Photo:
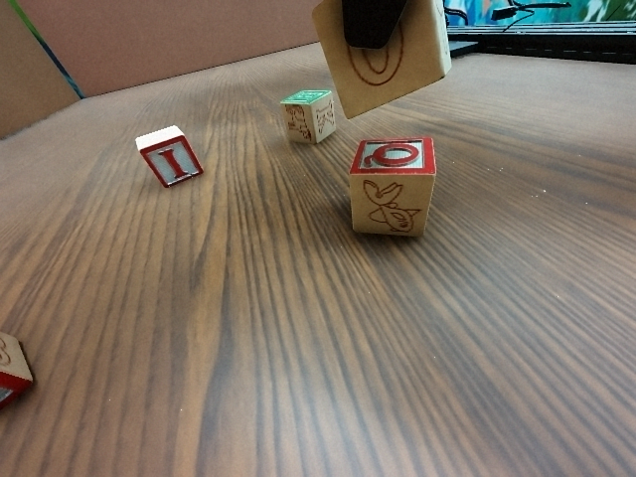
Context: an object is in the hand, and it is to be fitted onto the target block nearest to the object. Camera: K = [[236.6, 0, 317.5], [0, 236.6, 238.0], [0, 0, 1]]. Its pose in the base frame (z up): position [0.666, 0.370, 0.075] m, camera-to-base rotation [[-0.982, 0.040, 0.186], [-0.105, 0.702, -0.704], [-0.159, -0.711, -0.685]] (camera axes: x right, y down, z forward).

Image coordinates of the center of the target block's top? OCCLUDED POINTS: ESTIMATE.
[392, 153]
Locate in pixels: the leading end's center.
[399, 94]
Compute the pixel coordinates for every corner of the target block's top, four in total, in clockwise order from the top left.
[360, 139], [432, 136], [437, 173], [347, 173]
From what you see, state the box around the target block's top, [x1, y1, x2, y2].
[347, 136, 437, 173]
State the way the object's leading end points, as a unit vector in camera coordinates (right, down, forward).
[0.40, 0.81, 0.42]
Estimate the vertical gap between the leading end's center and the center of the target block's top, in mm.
20 mm
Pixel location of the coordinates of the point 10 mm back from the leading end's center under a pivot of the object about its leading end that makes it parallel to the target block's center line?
[402, 58]
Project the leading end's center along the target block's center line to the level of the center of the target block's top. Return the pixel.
[395, 150]
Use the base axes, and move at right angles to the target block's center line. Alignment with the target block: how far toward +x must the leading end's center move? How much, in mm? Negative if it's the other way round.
+1
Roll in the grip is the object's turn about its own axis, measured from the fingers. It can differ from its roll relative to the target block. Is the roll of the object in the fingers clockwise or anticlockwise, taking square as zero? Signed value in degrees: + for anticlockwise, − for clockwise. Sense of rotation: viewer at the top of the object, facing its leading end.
-10.2
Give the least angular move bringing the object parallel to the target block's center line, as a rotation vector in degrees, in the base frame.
[-14, -16, 0]
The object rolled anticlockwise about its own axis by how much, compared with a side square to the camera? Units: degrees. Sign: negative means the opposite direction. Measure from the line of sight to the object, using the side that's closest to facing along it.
-12.7
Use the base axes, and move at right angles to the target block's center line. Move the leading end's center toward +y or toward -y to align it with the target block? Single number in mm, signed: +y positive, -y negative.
+2
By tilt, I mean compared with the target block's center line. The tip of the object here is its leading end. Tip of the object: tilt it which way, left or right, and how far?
18.0° to the left
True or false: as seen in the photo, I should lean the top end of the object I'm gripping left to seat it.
False
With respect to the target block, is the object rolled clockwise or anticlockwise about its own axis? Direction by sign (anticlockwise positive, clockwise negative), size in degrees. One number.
-8.7
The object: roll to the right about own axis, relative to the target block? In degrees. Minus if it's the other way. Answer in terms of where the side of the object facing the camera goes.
-8.7
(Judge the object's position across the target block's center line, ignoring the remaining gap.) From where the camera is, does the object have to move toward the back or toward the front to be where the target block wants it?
front
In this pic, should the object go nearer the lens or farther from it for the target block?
Nearer
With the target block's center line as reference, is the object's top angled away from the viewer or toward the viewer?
Away
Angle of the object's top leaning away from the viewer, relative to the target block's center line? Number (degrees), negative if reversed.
+11.4
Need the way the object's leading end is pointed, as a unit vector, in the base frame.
[-0.28, 0.23, -0.93]
